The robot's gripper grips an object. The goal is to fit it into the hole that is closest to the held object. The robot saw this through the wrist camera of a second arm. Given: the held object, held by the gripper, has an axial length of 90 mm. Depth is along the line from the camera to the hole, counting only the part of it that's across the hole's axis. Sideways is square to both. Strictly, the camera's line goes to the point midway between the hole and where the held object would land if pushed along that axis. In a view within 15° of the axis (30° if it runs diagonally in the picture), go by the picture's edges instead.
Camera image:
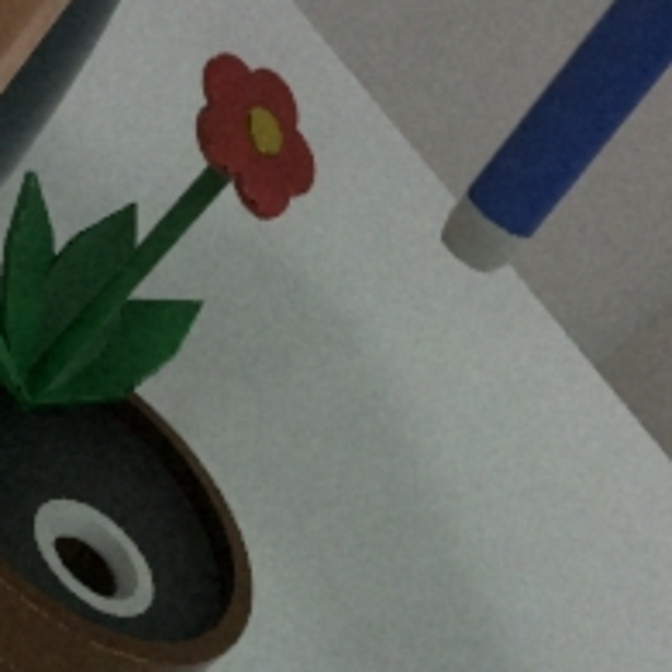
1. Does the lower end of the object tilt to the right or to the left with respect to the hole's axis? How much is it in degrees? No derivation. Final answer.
7° right

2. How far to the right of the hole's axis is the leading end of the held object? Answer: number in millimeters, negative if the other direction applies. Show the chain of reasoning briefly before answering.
Lower end at (466, 253), hole at (94, 556)
Gap along the axis ≈ 70.3 mm
Pushed straight in, it lands at (145, 570)
Its miss has a component of 45.7 px to the right
Scale that way ≈ 6.61 px/mm
Offset = 45.7 / 6.61 = 6.9 mm
=> +6.9

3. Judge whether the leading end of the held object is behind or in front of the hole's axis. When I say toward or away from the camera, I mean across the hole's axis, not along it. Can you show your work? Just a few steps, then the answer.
Lower end at (466, 253), hole at (94, 556)
Gap along the axis ≈ 70.3 mm
Pushed straight in, it lands at (145, 570)
Its miss has a component of 25.9 px away from the viewer
Scale that way ≈ 3.49 px/mm
Offset = 25.9 / 3.49 = 7.4 mm
=> behind

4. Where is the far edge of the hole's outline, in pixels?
(113, 538)

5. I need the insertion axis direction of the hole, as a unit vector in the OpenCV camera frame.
[-0.59, 0.60, 0.55]

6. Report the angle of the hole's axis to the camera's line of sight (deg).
58

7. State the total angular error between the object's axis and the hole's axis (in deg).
7
